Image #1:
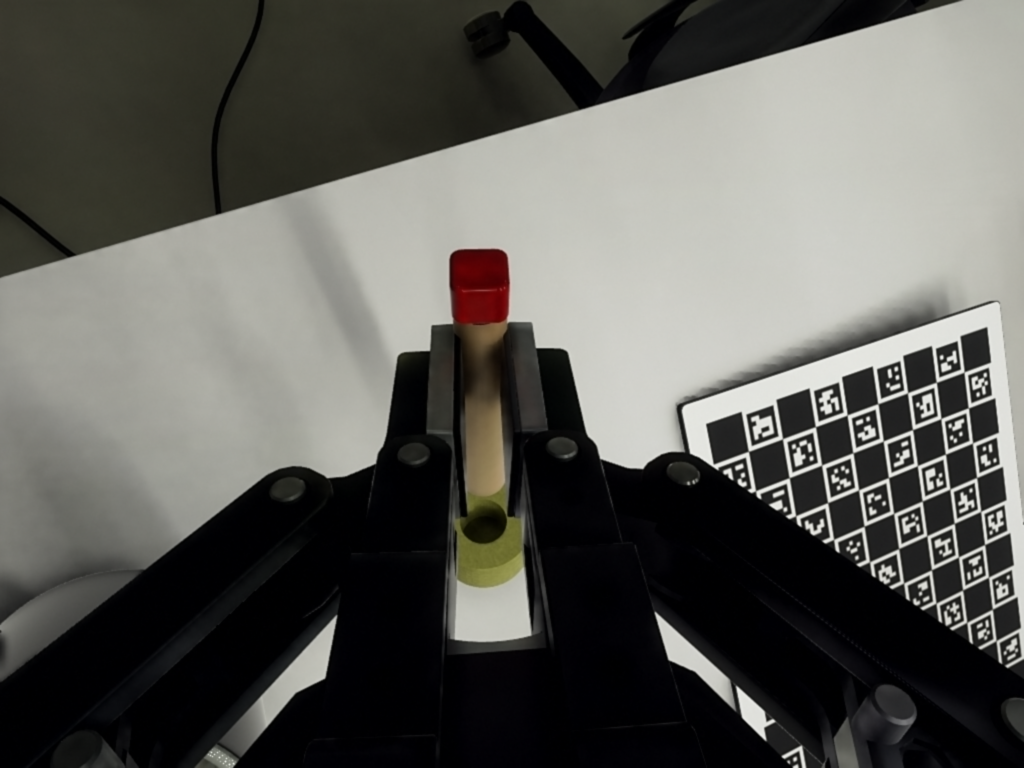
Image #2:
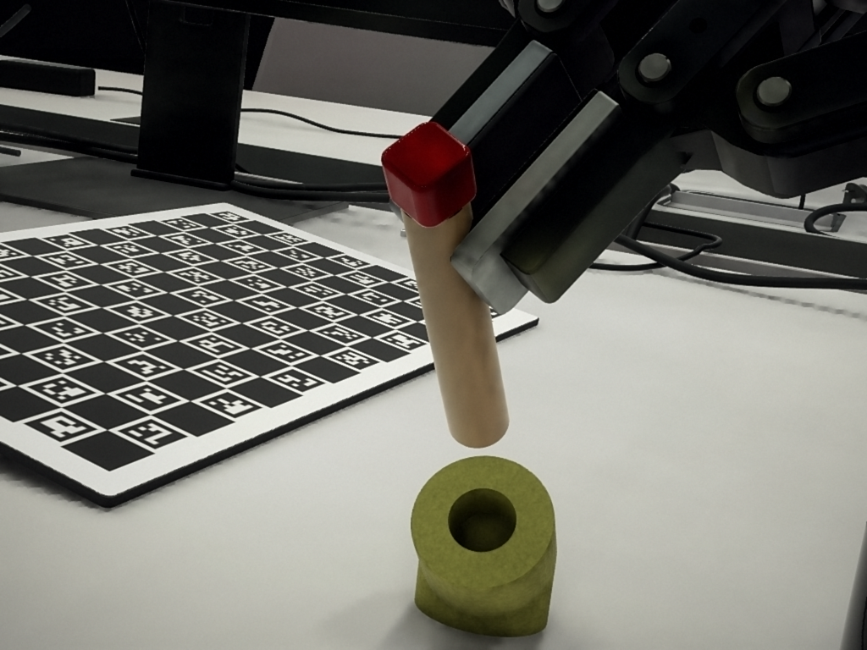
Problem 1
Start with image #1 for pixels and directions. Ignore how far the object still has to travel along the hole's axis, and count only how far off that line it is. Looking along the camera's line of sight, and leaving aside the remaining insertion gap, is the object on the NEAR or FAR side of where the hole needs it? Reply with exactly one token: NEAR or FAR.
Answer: NEAR
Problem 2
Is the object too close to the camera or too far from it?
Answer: Too close
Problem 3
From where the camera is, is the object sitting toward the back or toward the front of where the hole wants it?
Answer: front
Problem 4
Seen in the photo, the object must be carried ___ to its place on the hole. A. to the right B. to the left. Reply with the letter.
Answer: B
